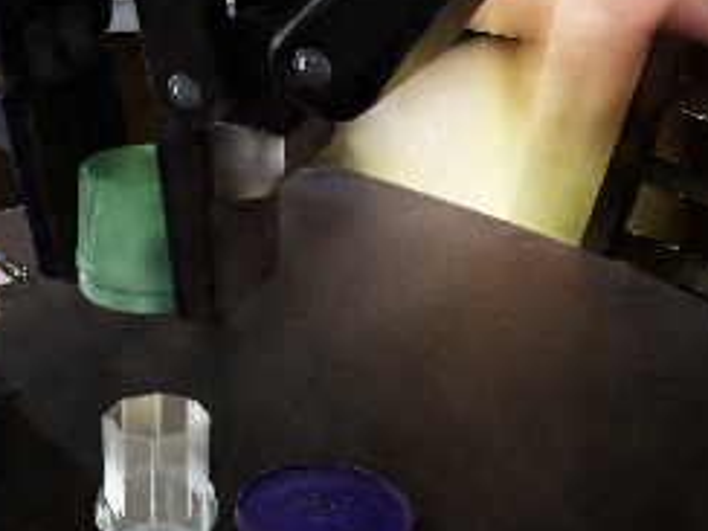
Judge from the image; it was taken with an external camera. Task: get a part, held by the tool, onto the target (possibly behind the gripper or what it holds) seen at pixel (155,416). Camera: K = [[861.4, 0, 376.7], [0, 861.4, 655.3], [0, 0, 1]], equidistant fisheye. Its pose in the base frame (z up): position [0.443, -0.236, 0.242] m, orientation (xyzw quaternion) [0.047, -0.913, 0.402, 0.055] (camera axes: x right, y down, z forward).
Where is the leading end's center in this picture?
(150,282)
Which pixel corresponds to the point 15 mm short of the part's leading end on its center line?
(153,203)
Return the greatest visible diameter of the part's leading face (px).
141
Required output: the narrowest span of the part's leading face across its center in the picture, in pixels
57
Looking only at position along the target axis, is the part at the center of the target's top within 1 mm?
No
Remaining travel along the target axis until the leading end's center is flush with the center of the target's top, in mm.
27.5 mm
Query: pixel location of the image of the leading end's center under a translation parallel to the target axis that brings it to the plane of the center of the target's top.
(149,418)
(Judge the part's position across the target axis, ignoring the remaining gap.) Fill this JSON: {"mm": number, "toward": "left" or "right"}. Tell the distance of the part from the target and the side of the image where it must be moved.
{"mm": 1.3, "toward": "right"}
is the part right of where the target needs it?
no
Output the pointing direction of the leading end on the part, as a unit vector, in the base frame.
[0.03, -0.10, -0.99]
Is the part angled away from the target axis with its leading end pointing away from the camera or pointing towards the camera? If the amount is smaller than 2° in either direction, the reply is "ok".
Away
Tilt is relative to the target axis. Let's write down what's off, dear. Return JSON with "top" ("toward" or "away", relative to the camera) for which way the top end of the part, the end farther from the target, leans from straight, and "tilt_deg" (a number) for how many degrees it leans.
{"top": "toward", "tilt_deg": 6}
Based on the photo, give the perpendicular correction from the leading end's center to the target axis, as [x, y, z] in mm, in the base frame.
[-1.0, -1.2, 0.0]
